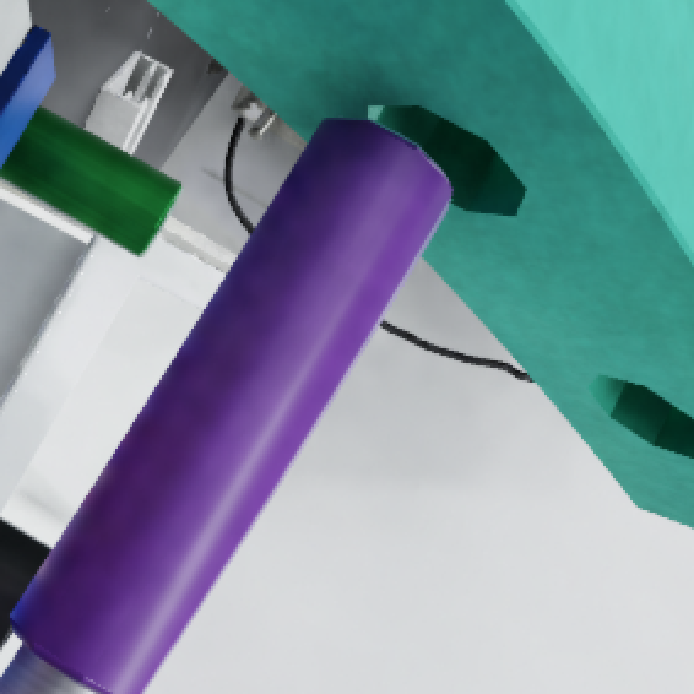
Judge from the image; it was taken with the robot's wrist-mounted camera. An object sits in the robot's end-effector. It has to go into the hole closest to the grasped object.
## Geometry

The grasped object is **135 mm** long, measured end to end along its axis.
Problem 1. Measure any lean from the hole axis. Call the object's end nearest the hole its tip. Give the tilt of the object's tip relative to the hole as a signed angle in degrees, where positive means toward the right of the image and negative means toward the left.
+2°
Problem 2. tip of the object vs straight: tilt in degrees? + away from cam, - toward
-2°
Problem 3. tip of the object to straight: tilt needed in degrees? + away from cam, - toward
+2°
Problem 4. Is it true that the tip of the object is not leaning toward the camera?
No
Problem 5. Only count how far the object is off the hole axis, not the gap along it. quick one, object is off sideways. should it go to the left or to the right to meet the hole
to the right
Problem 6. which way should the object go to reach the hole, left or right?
right
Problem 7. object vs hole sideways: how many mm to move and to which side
6.0 mm, right
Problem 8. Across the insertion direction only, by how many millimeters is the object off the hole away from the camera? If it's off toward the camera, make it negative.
+1.4 mm
